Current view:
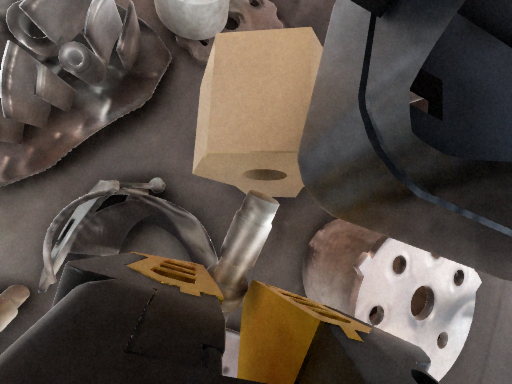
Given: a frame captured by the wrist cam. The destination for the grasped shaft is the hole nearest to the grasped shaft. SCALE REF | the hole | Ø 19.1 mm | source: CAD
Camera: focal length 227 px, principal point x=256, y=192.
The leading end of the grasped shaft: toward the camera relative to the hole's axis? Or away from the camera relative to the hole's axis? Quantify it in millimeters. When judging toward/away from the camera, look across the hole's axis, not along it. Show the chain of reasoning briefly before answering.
Leading end at x=264, y=196, hole at x=264, y=175
Gap along the axis ≈ 9.4 mm
Pushed straight in, it lands at x=265, y=174
Its miss has a component of 1.1 px toward the camera
Scale that way ≈ 0.59 px/mm
Offset = 1.1 / 0.59 = 1.9 mm
Answer: toward, 1.9 mm
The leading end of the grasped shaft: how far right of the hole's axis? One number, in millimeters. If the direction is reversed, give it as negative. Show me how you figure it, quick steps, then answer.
Leading end at x=264, y=196, hole at x=264, y=175
Gap along the axis ≈ 9.4 mm
Pushed straight in, it lands at x=265, y=174
Its miss has a component of 0.4 px right
Scale that way ≈ 2.38 px/mm
Offset = 0.4 / 2.38 = 0.2 mm
Answer: 0.2
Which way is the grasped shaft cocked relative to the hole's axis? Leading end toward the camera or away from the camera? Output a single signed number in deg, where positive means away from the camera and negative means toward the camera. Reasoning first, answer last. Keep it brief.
If it were straight, the grasped shaft would be seen about 81° from end-on
It's seen about 99° from end-on
Its back end leans 99 - 81 = 18° away from the camera, so its leading end points toward the camera
Answer: -18
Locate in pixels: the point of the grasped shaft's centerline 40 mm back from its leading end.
x=227, y=279
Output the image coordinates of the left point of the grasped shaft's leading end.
x=248, y=189
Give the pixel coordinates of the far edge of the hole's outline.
x=264, y=180
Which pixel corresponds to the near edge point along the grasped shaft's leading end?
x=262, y=198
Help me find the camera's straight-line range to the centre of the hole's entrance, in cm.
9.7 cm
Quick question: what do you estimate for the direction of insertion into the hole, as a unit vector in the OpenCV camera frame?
[0.04, -0.98, 0.17]
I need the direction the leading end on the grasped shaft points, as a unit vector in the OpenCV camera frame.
[0.40, -0.90, -0.16]
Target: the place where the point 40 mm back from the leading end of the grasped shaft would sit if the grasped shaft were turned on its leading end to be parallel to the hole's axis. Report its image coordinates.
x=260, y=300
